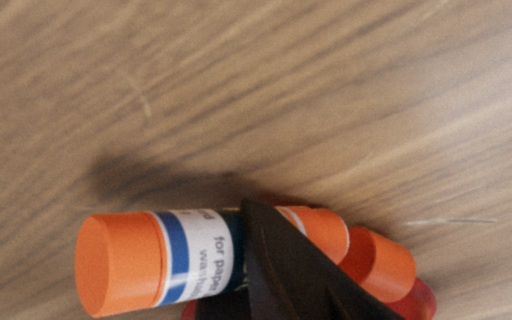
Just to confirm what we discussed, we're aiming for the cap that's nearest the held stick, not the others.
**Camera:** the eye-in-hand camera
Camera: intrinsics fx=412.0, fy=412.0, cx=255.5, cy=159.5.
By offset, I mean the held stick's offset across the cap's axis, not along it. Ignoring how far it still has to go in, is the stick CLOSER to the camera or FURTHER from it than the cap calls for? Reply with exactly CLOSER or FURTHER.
FURTHER

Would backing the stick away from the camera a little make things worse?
Yes

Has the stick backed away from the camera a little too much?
Yes

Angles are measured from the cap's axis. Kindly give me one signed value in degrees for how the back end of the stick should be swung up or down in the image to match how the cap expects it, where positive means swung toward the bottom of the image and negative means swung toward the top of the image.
-19°

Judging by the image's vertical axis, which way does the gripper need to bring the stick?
Down

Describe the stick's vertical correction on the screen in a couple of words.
Move it down

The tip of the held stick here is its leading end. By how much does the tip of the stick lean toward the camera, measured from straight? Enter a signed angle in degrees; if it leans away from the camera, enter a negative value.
-13°

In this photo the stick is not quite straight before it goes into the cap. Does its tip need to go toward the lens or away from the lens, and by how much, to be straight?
Toward the lens, 13°
